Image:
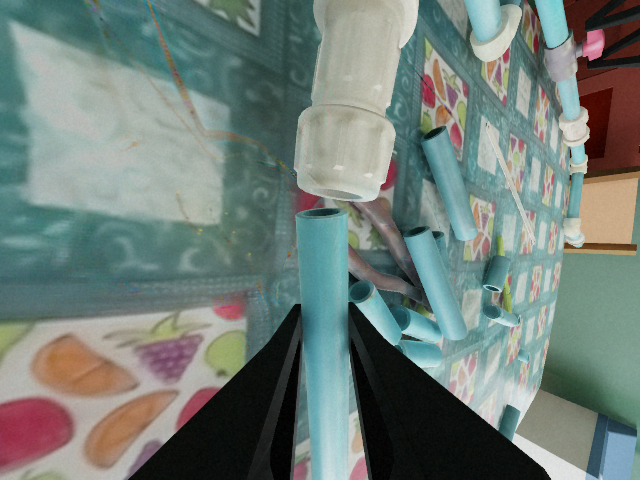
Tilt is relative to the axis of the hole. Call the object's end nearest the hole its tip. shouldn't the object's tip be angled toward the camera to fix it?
no
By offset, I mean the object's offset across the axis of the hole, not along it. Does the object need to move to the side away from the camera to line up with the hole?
Yes
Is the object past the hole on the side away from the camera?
No
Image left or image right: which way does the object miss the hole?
Image left
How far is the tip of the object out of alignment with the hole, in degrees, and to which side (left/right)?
11 degrees, left
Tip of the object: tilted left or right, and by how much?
Left by 11°
